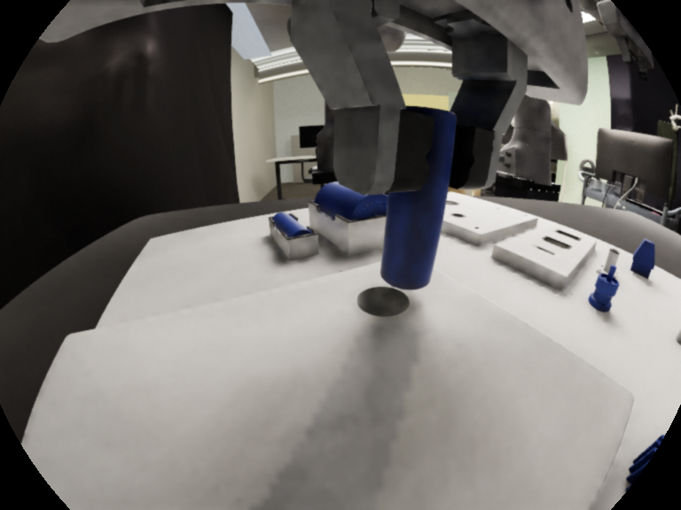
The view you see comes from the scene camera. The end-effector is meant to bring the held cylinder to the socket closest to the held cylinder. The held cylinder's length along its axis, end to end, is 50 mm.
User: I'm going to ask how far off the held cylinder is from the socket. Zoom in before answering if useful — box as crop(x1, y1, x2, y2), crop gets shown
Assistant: crop(250, 140, 470, 360)
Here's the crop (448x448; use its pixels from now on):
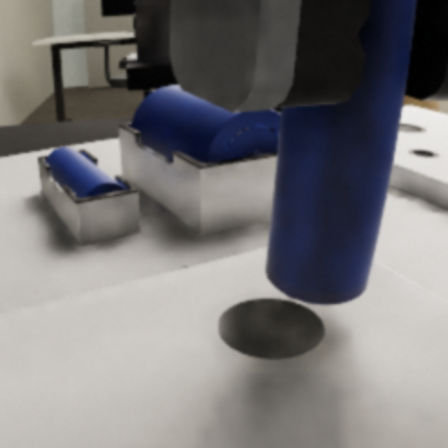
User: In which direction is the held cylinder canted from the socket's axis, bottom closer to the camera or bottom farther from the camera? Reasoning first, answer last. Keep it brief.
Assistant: Bottom at (316, 276)
20 mm back along its center line: (335, 156)
If it were straight, that would be at (325, 151)
The difference has a component of 3.0 px closer to the camera
At about 1.85 px/mm, that's 3.0 / 1.85 = 1.6 mm
Its tail end leans asin(1.6 / 20) = 5° that way, so its bottom points farther from the camera
Answer: Farther
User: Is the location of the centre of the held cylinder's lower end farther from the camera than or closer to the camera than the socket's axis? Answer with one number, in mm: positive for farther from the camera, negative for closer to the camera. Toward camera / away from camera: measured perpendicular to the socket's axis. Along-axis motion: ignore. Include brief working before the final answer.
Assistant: Bottom at (316, 276), socket at (270, 325)
Gap along the axis ≈ 7.3 mm
Pushed straight in, it lands at (312, 314)
Its miss has a component of 14.0 px farther from the camera
Scale that way ≈ 3.41 px/mm
Offset = 14.0 / 3.41 = 4.1 mm
Answer: +4.1
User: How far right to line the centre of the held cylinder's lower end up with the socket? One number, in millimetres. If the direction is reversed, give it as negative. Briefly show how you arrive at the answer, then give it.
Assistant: Bottom at (316, 276), socket at (270, 325)
Gap along the axis ≈ 7.3 mm
Pushed straight in, it lands at (312, 314)
Its miss has a component of 40.3 px right
Scale that way ≈ 6.21 px/mm
Offset = 40.3 / 6.21 = 6.5 mm
Answer: -6.5
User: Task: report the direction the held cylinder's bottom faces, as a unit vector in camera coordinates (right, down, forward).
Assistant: [-0.02, 0.87, 0.49]
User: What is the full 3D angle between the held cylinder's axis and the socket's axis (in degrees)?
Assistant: 6 deg
